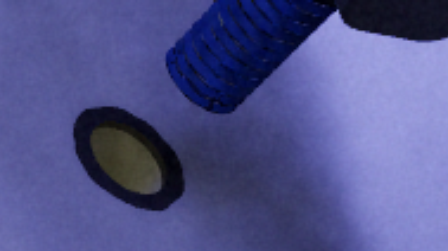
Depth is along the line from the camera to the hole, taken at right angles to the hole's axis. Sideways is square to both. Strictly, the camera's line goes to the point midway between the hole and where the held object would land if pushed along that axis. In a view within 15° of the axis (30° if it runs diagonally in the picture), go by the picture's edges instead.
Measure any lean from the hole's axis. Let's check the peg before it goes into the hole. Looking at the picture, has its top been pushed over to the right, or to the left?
Right

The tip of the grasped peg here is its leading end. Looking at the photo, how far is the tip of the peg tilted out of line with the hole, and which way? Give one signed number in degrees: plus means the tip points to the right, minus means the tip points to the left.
-3.3°

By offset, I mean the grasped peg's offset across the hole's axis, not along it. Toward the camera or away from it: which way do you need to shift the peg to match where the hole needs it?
Away

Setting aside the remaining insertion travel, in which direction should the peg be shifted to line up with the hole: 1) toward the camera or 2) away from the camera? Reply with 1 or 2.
2
